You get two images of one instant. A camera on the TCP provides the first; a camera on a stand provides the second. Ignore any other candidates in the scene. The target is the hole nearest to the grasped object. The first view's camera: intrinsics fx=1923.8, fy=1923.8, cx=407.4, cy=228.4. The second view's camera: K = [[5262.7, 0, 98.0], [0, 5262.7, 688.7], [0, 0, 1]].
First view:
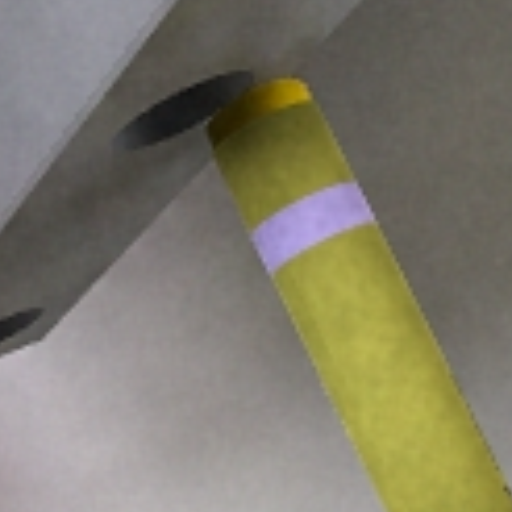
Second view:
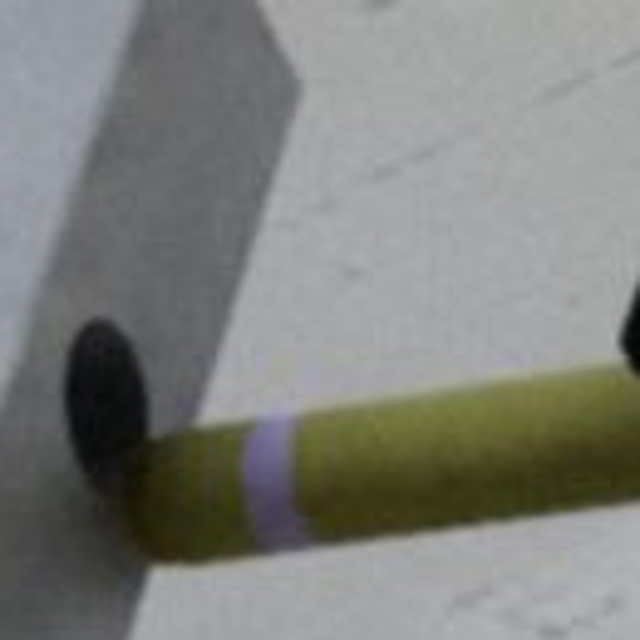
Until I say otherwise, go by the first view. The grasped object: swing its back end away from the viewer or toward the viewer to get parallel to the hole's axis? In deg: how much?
2 degrees away
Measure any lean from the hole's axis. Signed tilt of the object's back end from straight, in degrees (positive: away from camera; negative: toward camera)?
-2°
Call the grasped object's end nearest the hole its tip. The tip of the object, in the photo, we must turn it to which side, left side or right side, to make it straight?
left
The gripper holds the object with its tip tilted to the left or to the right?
The tip is tilted to the right.
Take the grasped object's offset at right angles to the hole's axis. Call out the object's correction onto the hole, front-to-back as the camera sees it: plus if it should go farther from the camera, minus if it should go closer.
-4.9 mm
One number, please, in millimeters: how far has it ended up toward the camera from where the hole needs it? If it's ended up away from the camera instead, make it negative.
-4.9 mm
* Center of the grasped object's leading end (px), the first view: [251, 103]
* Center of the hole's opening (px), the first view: [182, 111]
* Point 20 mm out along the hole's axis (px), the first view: [326, 386]
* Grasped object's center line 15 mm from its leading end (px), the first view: [350, 301]
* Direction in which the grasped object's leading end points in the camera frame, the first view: [-0.44, -0.88, 0.15]
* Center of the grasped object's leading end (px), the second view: [149, 503]
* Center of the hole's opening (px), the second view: [107, 407]
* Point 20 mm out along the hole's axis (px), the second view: [423, 369]
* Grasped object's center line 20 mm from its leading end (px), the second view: [460, 457]
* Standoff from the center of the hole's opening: 0.5 mm
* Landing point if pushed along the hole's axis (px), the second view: [142, 504]
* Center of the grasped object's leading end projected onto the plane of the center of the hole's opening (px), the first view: [248, 96]
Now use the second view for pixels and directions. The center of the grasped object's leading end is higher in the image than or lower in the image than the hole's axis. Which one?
Lower
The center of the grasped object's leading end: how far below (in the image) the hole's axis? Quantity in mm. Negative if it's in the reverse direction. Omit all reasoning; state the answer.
5.8
